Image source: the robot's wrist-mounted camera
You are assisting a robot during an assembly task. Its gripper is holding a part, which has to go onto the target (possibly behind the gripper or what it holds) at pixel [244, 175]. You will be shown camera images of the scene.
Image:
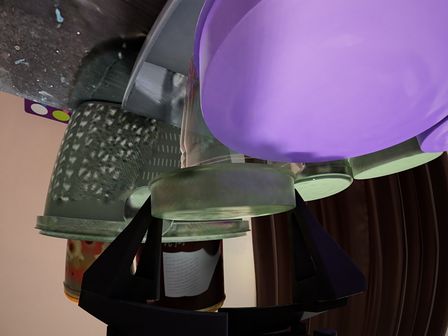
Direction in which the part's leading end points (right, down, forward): [-0.06, -0.95, 0.31]
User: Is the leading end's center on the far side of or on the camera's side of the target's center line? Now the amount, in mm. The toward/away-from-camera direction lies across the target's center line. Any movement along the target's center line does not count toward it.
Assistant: Hard to tell from this view: somewhere between 13 mm to the camera's side and 0 mm. I'd look again from closer, or from another side.
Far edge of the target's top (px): (242, 187)
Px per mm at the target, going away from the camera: 0.3
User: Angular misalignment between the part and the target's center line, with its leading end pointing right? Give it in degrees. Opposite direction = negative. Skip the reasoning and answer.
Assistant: -1
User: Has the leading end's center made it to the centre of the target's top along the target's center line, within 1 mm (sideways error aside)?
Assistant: No
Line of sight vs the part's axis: 78°
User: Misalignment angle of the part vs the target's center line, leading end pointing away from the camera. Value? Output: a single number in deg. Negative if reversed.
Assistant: 2
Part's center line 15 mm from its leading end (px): (223, 209)
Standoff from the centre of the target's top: 9 mm
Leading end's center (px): (222, 187)
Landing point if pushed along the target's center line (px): (221, 174)
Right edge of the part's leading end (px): (292, 181)
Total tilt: 2°
